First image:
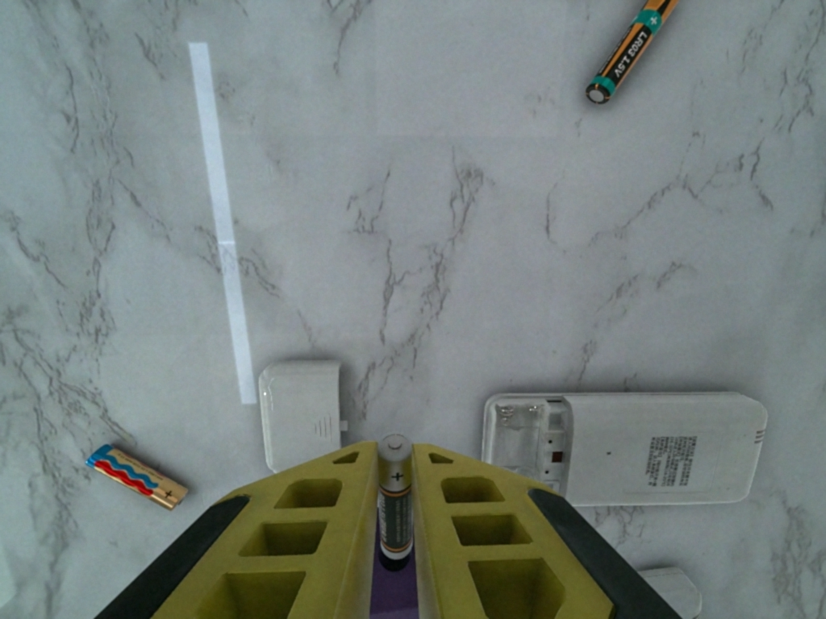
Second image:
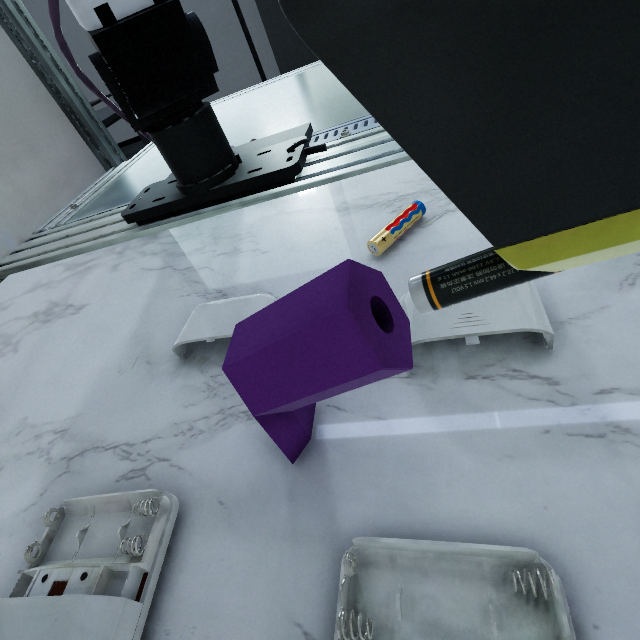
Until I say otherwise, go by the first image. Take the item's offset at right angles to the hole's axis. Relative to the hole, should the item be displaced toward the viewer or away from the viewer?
Away from the viewer
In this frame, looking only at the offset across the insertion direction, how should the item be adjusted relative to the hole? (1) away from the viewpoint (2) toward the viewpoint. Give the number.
1
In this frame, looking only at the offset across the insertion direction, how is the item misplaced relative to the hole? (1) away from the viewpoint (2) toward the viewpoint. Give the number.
2
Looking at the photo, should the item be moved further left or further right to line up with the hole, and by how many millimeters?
Further left, 0.8 mm
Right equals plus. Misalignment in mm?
0.8 mm
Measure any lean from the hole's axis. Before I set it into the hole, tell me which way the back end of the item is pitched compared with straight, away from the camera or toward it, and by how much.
Away from the camera by 8°
